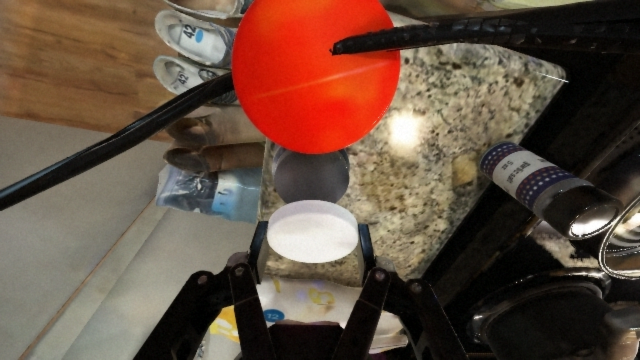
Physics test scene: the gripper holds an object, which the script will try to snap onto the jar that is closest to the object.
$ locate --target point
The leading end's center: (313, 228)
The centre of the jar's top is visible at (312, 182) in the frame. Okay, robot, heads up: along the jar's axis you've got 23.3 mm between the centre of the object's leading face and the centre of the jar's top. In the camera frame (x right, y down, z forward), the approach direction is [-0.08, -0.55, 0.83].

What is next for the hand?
Tilt the object's rear end 6 degrees right and 11 degrees toward the camera, pivoting on its leading end. Shift the object 2.5 mm right and 25.6 mm toward the camera. Then guide it straight on.
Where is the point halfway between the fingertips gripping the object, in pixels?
(313, 226)
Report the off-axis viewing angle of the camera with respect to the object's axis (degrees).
57
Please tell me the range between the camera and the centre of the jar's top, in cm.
17.8 cm
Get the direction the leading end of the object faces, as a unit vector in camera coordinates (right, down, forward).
[0.02, -0.71, 0.71]
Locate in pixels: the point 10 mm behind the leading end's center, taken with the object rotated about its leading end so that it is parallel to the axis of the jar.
(313, 238)
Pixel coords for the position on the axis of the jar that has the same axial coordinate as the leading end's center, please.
(314, 201)
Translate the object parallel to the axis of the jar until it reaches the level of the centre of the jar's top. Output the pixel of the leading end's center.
(311, 208)
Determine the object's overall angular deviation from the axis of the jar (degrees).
13
